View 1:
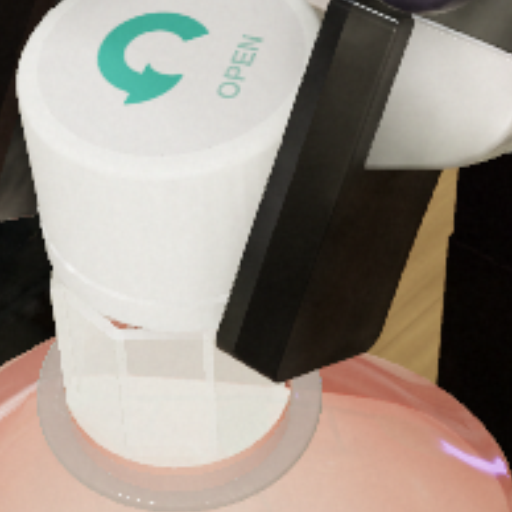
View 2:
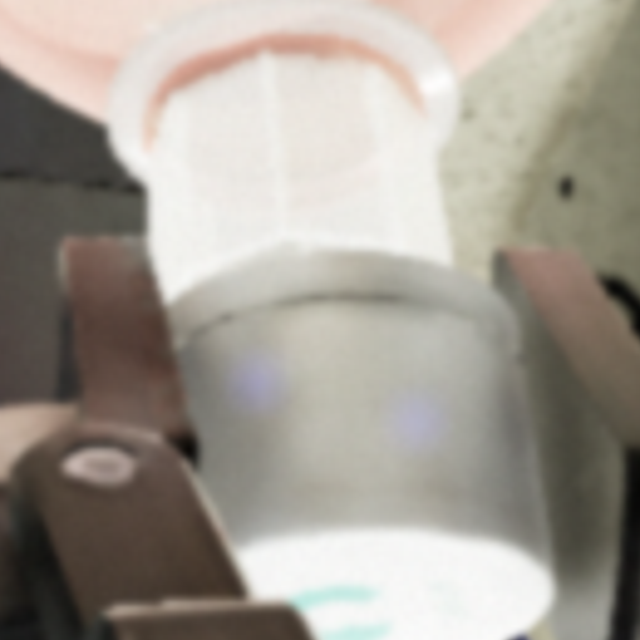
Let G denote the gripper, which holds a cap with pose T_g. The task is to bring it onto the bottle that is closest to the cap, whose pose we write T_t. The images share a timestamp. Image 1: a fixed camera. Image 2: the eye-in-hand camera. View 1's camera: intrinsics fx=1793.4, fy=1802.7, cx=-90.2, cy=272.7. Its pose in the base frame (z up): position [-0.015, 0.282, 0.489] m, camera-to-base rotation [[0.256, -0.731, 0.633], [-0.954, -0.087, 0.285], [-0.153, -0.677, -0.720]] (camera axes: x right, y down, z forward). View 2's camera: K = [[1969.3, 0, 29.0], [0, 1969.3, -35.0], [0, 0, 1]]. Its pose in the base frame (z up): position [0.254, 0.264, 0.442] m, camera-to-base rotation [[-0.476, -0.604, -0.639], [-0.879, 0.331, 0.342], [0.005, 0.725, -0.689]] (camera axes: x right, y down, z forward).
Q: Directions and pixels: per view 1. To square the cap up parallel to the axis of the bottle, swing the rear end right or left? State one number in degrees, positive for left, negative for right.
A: -2
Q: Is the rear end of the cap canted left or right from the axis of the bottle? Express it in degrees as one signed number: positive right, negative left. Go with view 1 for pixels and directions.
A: -2
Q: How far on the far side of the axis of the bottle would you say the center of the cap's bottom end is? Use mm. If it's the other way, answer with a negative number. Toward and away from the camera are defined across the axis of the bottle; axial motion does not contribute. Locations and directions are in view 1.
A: 1.3
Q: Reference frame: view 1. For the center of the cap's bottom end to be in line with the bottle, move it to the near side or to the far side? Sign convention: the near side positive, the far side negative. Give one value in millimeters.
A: 1.3
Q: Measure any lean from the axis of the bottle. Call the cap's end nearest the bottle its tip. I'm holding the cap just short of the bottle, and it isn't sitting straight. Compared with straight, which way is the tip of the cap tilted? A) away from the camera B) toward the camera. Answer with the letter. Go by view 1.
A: A
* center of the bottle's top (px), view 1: (167, 252)
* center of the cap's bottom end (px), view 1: (189, 214)
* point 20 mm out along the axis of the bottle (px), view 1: (157, 114)
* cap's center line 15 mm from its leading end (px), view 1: (177, 114)
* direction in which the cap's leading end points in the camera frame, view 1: [0.20, 0.63, 0.75]
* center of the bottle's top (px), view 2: (304, 318)
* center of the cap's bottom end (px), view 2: (327, 343)
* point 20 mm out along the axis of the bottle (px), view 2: (330, 532)
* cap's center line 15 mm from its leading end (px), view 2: (347, 513)
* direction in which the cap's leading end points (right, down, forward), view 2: [-0.01, -0.77, 0.64]
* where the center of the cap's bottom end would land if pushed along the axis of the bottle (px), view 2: (321, 300)
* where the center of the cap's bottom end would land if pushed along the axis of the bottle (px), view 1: (191, 242)
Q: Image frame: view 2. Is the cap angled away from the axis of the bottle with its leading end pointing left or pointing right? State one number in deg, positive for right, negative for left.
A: 0
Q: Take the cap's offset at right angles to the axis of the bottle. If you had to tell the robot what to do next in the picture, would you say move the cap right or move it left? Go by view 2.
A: I'd say move it left.
